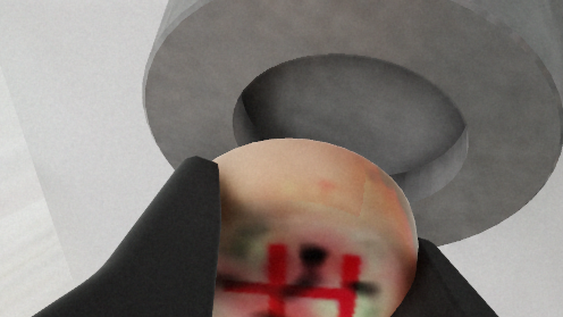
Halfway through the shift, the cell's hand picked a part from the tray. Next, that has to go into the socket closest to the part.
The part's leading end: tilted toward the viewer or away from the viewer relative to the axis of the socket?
away
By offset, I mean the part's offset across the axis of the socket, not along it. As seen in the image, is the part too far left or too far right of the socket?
Too far left
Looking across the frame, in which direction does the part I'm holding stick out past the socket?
To the left.
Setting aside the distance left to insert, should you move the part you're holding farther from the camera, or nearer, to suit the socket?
Farther
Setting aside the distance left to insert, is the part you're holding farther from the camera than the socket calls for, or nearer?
Nearer
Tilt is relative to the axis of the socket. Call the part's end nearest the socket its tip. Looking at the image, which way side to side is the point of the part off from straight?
Left
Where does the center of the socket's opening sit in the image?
(349, 140)
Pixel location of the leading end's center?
(298, 219)
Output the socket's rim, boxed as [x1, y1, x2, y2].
[232, 53, 468, 209]
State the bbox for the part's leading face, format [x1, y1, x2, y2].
[184, 131, 413, 292]
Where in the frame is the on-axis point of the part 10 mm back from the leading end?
(291, 286)
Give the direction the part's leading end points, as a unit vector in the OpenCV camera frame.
[0.04, -0.70, 0.71]
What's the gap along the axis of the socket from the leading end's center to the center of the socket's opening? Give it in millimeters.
17.1 mm
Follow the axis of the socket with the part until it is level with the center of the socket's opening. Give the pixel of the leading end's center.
(318, 108)
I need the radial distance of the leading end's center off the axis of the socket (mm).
6.9
